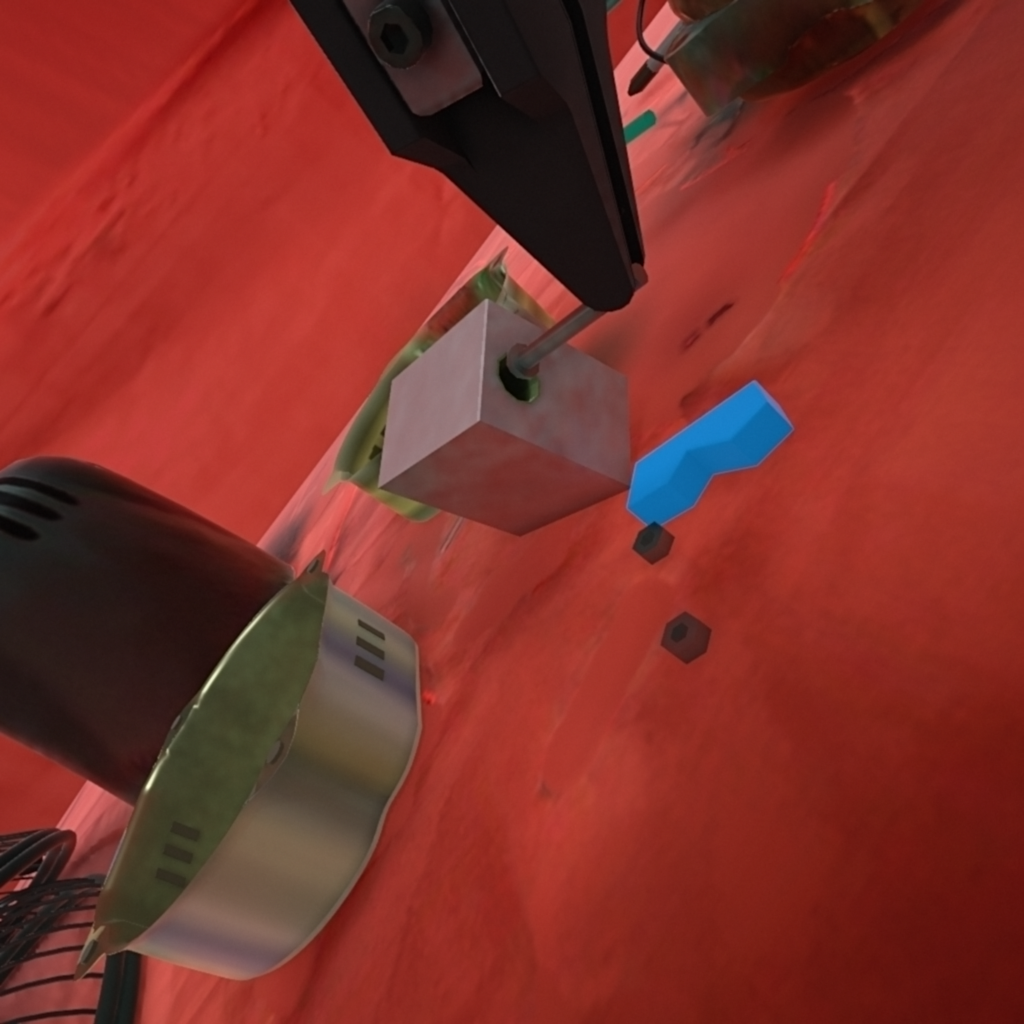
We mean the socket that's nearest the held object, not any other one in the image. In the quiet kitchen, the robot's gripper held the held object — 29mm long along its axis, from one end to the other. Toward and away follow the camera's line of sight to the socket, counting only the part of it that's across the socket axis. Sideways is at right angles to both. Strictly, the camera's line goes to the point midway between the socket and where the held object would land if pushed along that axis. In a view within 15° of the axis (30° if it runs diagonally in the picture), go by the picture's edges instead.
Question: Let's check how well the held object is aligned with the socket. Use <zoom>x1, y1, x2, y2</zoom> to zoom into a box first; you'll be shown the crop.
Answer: <zoom>410, 280, 610, 480</zoom>
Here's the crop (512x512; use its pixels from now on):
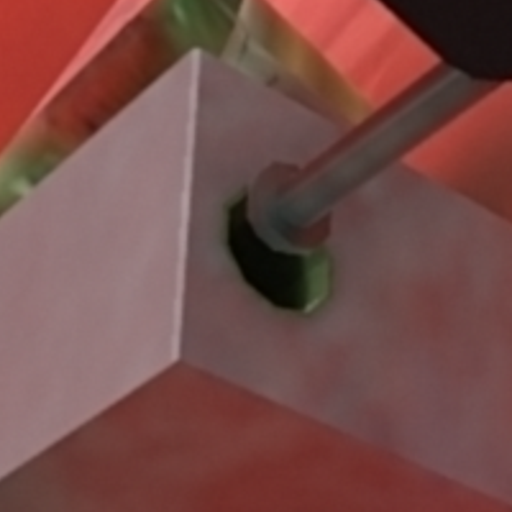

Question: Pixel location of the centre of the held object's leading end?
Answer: (272, 221)

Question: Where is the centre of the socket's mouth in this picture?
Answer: (278, 251)

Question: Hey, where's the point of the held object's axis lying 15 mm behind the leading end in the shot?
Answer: (422, 109)

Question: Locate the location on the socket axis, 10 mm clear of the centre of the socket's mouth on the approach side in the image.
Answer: (376, 183)

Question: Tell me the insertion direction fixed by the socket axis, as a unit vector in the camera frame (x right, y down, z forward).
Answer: [-0.62, 0.30, 0.73]

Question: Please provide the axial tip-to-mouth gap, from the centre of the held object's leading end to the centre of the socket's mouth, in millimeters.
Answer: 2 mm

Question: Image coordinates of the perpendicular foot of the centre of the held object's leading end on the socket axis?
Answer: (300, 236)

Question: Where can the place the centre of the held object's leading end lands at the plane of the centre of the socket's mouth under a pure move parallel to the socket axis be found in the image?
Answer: (250, 237)

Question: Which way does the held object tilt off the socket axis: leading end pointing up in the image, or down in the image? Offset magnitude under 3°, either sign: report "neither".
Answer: neither

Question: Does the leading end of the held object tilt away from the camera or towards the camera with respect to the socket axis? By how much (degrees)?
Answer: away, 1°

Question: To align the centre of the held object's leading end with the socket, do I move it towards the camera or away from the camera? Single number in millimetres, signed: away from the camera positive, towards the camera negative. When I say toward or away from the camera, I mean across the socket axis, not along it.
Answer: 2
